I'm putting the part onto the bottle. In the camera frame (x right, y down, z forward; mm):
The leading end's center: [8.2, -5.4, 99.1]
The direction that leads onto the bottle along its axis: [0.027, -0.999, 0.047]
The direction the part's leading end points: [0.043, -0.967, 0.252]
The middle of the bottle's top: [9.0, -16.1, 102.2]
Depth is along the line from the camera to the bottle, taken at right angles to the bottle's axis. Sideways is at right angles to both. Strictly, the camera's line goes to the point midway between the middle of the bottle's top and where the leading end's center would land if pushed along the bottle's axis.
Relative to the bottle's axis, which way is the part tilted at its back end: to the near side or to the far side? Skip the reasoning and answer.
near side
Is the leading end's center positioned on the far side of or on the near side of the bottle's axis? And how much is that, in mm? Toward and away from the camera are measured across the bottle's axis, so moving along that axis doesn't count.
2.7 mm to the near side
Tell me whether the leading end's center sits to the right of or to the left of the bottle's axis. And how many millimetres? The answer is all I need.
0.3 mm left
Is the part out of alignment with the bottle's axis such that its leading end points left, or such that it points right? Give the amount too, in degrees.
0°
